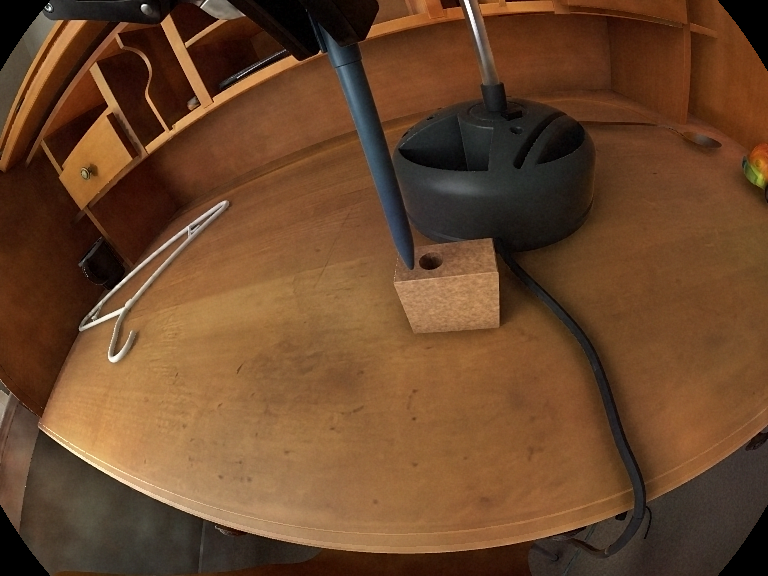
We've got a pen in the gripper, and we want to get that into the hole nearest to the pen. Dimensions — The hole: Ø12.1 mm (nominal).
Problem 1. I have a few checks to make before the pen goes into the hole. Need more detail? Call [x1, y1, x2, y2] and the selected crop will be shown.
[340, 210, 440, 310]
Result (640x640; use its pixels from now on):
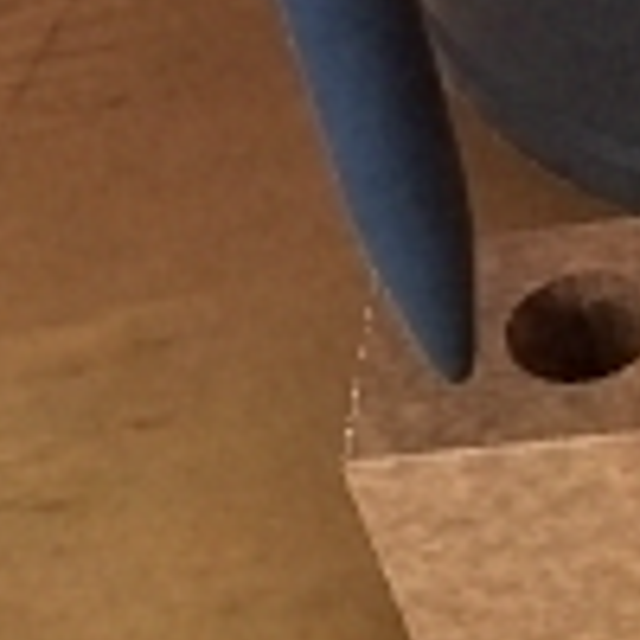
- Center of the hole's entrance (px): (583, 325)
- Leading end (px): (459, 376)
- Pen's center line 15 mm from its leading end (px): (414, 220)
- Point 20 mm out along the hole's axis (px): (527, 117)
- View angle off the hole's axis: 47.7°
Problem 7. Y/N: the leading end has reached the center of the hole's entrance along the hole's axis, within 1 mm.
No
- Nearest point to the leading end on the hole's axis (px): (576, 297)
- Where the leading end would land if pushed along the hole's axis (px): (468, 404)
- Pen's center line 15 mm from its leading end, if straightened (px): (407, 222)
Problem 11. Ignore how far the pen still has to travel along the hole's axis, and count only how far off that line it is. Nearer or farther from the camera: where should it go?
farther
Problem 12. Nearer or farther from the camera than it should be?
nearer
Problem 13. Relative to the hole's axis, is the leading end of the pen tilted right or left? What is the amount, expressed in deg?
1.9° left
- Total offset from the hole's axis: 11.0 mm
